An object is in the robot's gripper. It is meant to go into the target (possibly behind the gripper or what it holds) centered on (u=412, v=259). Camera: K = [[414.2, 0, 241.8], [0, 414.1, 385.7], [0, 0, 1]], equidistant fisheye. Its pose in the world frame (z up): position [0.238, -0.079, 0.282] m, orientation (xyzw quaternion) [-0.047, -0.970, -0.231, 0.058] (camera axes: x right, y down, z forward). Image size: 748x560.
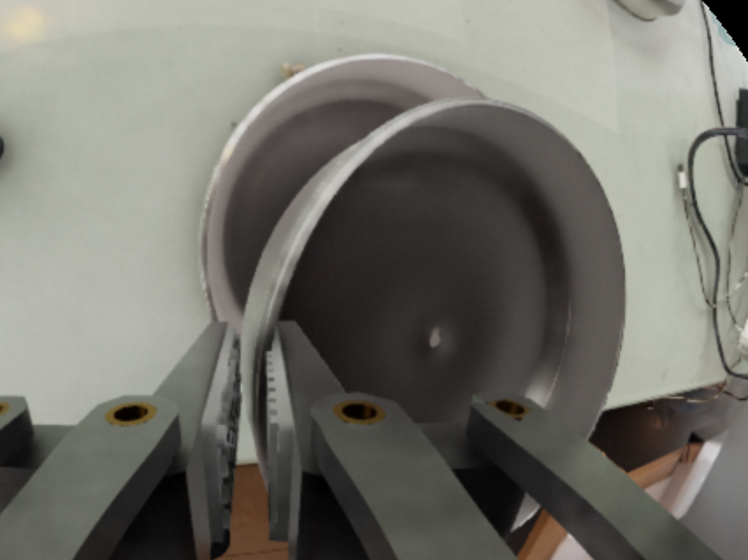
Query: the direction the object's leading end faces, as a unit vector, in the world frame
[0.09, 0.08, -0.99]
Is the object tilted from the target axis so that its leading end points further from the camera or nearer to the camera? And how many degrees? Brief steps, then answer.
If it were straight, the object would be seen about 39° from end-on
It's seen about 42° from end-on
Its rear end leans 42 - 39 = 3° further from the camera, so its leading end points nearer to the camera
So: Nearer, 3°
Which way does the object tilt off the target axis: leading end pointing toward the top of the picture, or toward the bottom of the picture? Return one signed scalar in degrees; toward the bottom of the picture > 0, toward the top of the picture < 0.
6
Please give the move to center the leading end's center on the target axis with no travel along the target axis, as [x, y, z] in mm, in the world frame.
[3.0, -27.2, 0.0]
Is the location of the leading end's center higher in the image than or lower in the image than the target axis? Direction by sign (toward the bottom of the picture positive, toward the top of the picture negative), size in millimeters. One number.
23.2
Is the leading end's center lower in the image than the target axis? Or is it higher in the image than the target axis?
Lower
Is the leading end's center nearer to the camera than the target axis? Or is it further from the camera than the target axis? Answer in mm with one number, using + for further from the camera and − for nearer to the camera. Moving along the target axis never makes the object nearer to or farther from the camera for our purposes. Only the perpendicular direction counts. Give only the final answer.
14.4
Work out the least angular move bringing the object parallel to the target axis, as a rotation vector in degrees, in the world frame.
[-5, 5, 0]
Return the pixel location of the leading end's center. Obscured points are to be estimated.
(432, 339)
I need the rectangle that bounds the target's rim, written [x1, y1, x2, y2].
[208, 60, 545, 432]
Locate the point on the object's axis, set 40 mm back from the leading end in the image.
(510, 376)
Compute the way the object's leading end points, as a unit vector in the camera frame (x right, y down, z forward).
[-0.22, -0.36, 0.91]
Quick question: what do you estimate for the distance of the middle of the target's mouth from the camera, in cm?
16.1 cm
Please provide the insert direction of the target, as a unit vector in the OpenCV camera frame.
[-0.14, -0.44, 0.89]
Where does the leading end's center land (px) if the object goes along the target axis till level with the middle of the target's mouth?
(414, 326)
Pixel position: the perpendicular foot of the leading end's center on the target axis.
(432, 266)
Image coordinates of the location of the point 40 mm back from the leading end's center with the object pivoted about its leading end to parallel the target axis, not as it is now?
(499, 387)
